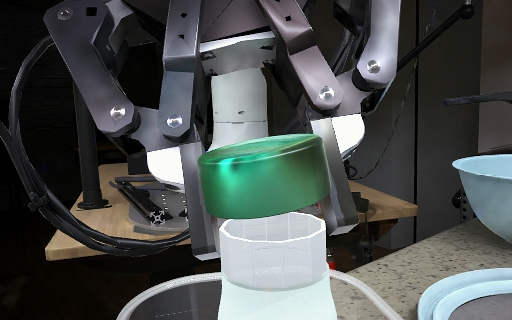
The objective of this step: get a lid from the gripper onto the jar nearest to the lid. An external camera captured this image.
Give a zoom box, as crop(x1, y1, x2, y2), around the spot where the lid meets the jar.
crop(180, 100, 400, 320)
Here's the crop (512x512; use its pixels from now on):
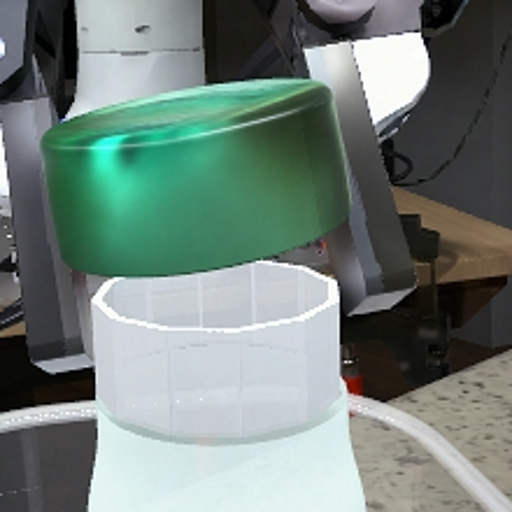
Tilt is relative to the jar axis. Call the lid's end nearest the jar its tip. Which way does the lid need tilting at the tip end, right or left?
Left
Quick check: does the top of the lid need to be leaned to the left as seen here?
No.
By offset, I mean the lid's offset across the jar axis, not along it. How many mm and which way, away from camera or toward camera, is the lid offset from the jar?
4 mm toward the camera.
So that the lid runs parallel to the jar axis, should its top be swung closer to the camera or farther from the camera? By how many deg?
2° farther
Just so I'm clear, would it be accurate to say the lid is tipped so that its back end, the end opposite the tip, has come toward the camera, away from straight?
Yes
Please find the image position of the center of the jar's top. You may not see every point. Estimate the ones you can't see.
(216, 290)
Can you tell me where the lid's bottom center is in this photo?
(205, 227)
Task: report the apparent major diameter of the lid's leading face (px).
297
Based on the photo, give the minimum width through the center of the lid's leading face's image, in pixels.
78
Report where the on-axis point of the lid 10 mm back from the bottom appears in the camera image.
(192, 158)
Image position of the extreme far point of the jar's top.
(214, 259)
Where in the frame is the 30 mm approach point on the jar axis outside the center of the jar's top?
(208, 85)
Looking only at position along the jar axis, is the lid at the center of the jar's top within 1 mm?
No
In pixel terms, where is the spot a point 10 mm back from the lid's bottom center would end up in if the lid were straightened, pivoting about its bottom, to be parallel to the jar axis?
(202, 157)
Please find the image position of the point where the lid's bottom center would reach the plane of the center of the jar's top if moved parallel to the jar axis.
(207, 299)
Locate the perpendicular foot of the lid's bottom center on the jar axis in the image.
(213, 221)
